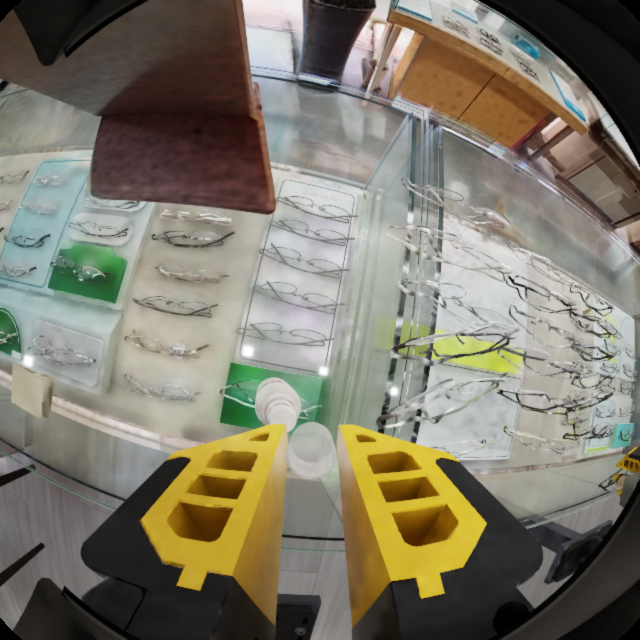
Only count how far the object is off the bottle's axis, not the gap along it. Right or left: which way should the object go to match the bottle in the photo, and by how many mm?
Left, 9.6 mm

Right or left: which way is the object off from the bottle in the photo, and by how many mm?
Right, 9.6 mm

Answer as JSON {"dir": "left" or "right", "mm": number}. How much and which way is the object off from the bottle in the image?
{"dir": "right", "mm": 9.6}

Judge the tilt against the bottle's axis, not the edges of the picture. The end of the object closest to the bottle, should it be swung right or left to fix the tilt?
It should be swung left.

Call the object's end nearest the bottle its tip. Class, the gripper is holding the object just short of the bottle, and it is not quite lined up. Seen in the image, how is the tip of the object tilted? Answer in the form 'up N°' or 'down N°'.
down 4.8°

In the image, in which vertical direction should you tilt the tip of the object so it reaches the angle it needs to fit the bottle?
Up

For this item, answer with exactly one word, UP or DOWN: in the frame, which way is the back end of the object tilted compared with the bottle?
UP

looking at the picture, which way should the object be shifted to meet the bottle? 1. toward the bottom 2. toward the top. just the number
2

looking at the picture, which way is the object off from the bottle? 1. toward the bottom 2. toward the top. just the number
1

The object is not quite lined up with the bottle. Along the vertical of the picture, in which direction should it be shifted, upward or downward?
Upward
